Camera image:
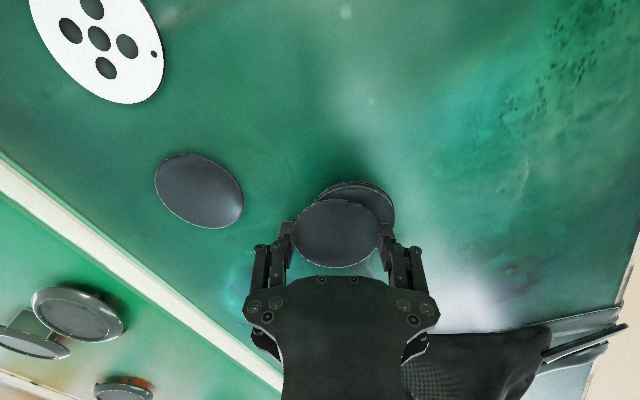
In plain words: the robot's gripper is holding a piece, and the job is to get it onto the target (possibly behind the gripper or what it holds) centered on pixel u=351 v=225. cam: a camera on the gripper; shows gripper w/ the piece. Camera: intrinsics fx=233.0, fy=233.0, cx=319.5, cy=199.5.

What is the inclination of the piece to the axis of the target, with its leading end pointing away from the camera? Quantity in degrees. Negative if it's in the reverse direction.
1

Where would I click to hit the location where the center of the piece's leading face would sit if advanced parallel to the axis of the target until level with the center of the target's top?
(335, 231)

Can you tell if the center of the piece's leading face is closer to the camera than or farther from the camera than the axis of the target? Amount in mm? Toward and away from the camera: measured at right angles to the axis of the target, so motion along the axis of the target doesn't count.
farther, 5.1 mm

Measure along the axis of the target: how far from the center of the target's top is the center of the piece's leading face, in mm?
4.1 mm

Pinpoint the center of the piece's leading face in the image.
(335, 235)
